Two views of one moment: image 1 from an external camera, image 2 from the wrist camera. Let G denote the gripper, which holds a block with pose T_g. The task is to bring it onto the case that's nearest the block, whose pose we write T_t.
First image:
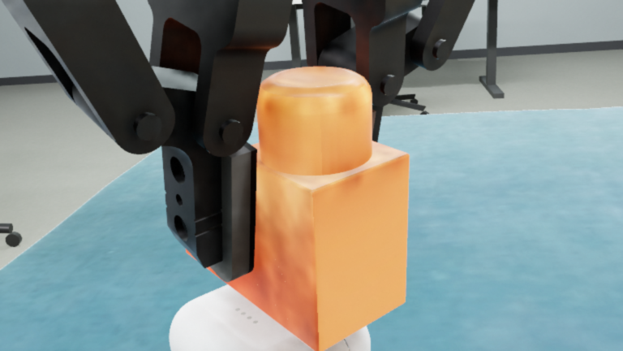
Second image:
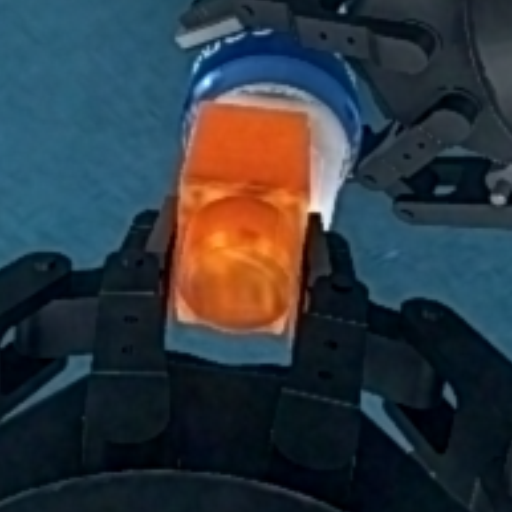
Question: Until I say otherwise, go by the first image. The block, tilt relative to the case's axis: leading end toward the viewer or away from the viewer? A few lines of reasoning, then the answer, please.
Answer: If it were straight, the block would be seen about 62° from end-on
It's seen about 57° from end-on
Its tail end leans 62 - 57 = 5° toward the viewer, so its leading end points away from the viewer
Answer: away
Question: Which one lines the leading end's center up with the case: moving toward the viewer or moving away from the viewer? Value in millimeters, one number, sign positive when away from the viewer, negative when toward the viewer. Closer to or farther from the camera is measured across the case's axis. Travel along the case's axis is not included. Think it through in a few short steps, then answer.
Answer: The first image: leading end at [287, 276], case at [264, 307]
The second image: leading end at [244, 199], case at [263, 195]
Let g be the gap along the axis, d the offset away from the first image's camera, and s the offset to the right in the first image
s ≈ 7.3 mm
In the first image it looks 7.5 mm out along the axis: 0.86 g + 0.51 d - 0.01 s = 7.5
In the second image it looks -5.5 mm across the axis (right is positive): -0.56 d - 0.83 s = -5.5
Solving: g = 9.4 mm, d = -1.0 mm
Answer: 1.0
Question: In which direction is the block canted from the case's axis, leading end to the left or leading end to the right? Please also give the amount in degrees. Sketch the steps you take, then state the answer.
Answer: Leading end at [287, 276]
50 mm back along its center line: [275, 101]
If it were straight, that would be at [269, 97]
The difference has a component of 5.6 px to the right
At about 4.07 px/mm, that's 5.6 / 4.07 = 1.4 mm
Its tail end leans asin(1.4 / 50) = 2° that way, so its leading end points to the left
Answer: 2 degrees left
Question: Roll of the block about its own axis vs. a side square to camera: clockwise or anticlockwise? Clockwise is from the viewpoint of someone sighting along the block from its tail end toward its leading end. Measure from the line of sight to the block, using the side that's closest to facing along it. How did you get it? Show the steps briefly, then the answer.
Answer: Across its leading end, its midline runs from [242, 297] to [327, 256]
Square to the camera, that would run from [233, 279] to [340, 272]
So it's rolled about 36° anticlockwise
Answer: anticlockwise
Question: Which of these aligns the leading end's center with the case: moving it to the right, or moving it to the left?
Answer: left
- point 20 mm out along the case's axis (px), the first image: [256, 242]
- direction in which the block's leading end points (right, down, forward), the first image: [0.04, 0.91, 0.40]
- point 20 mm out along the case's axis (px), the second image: [258, 238]
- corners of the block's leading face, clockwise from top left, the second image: [201, 99], [308, 111], [282, 287], [187, 275]
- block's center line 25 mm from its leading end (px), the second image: [238, 252]
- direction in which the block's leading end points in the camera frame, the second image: [0.09, -0.44, 0.89]
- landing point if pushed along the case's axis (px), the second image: [246, 180]
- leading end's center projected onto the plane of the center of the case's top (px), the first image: [290, 305]
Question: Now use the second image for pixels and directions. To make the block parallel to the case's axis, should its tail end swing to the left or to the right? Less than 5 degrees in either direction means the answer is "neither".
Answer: neither
